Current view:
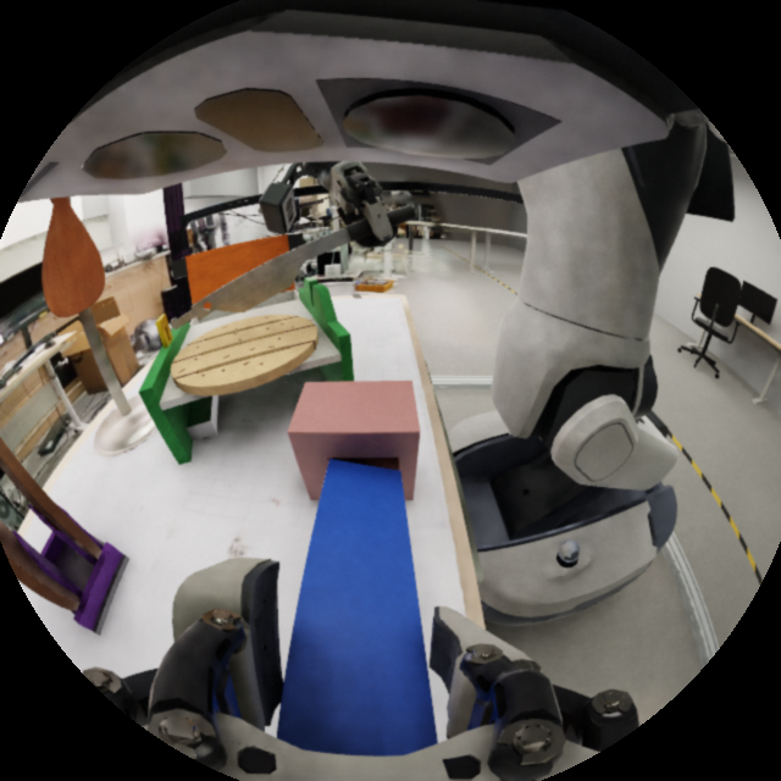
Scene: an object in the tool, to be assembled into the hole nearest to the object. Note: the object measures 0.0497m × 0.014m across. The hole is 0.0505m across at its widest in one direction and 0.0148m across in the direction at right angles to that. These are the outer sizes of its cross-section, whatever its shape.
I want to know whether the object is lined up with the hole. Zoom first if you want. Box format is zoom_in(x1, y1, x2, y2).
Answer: zoom_in(160, 380, 510, 730)
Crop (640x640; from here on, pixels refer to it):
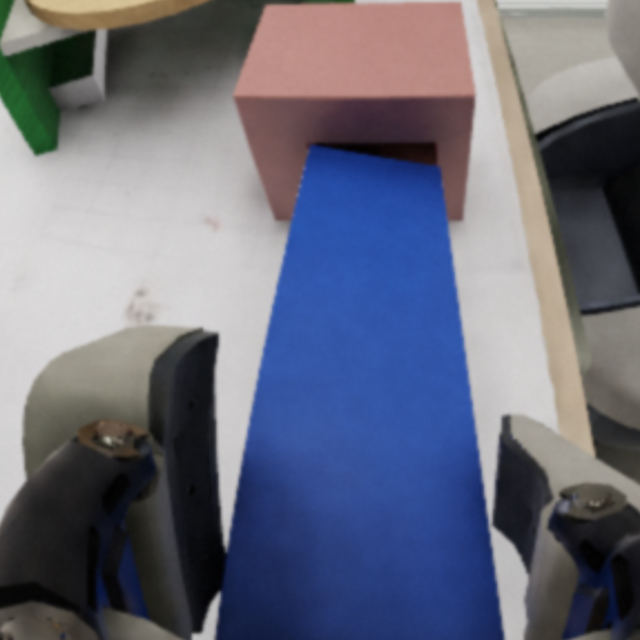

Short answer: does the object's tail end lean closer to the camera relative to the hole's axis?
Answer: yes

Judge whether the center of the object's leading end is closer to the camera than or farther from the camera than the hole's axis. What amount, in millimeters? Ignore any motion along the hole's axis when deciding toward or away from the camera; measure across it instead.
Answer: 0.4 mm farther

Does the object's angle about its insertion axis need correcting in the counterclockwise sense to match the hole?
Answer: Yes.

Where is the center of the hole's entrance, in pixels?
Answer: [372, 155]

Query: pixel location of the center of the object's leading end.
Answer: [372, 170]

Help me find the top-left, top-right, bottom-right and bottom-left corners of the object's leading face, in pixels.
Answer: [310, 144], [440, 166], [432, 194], [305, 173]

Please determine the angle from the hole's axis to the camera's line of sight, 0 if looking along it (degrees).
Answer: 49.7

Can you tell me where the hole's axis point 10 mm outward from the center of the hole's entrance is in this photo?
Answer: [371, 175]

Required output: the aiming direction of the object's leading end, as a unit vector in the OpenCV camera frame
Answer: [-0.05, -0.34, 0.94]

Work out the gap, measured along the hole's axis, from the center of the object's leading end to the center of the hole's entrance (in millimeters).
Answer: 7.1
